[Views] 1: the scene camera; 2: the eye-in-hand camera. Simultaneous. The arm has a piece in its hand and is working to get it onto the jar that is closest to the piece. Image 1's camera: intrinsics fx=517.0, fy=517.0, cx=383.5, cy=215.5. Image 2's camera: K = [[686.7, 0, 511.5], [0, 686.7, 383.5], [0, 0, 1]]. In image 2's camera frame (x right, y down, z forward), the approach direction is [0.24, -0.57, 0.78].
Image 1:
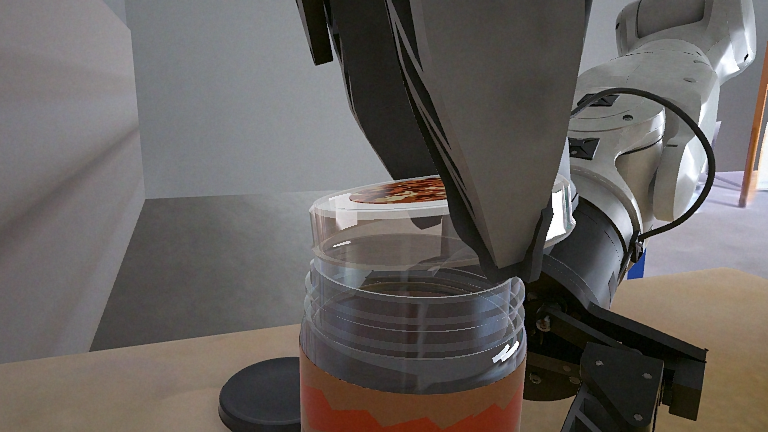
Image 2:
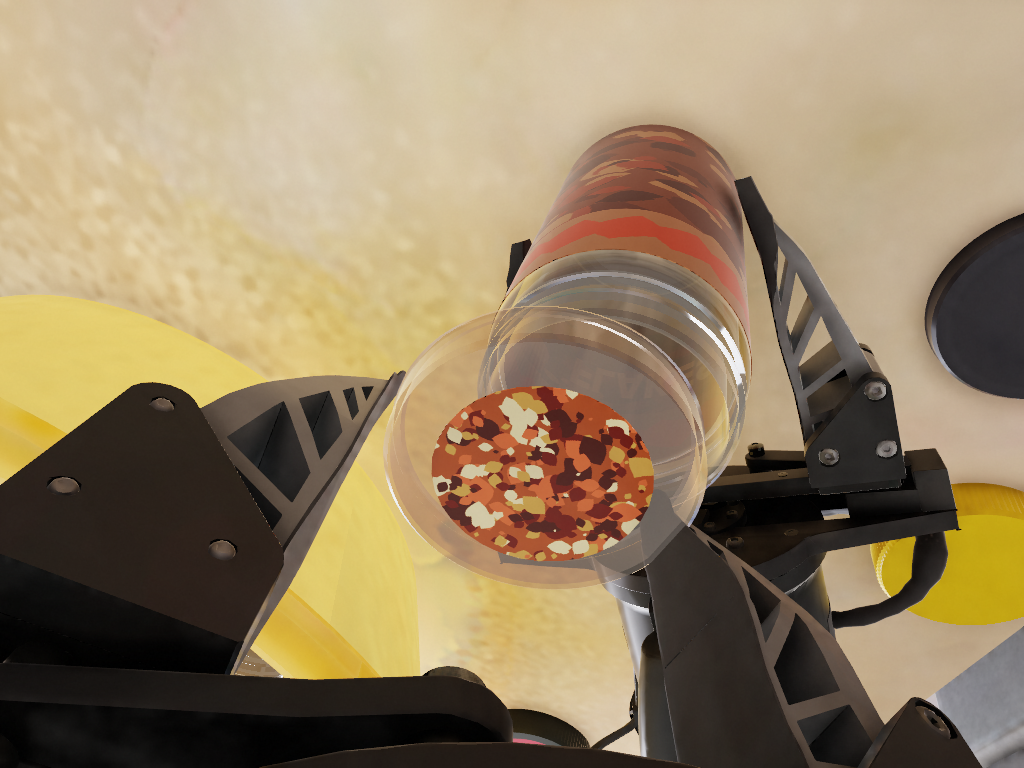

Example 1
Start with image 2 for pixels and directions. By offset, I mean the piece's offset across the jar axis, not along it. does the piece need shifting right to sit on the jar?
yes
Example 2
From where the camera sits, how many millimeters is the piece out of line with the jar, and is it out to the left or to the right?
10.9 mm, to the left
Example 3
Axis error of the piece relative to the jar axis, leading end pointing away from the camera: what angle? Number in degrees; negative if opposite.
6
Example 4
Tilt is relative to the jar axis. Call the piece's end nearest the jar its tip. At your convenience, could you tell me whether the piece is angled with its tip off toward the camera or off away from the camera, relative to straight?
Away
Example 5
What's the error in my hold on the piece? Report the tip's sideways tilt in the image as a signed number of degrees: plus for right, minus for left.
-7°
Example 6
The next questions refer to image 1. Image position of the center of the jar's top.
[414, 259]
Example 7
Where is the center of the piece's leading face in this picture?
[439, 233]
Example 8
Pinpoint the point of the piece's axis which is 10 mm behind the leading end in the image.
[435, 195]
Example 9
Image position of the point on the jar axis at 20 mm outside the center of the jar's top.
[416, 189]
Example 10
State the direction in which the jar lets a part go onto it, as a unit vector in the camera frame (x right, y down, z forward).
[-0.02, 0.97, 0.23]
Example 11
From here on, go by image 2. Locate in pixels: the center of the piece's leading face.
[545, 444]
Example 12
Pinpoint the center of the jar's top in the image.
[602, 425]
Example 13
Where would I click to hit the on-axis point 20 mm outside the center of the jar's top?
[588, 487]
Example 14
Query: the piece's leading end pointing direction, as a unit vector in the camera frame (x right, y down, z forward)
[0.11, -0.52, 0.85]
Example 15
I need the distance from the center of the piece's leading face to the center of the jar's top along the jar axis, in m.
0.0102 m
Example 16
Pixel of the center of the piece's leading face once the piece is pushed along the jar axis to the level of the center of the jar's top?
[554, 415]
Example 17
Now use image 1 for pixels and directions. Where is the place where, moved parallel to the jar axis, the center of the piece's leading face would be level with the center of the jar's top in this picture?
[437, 271]
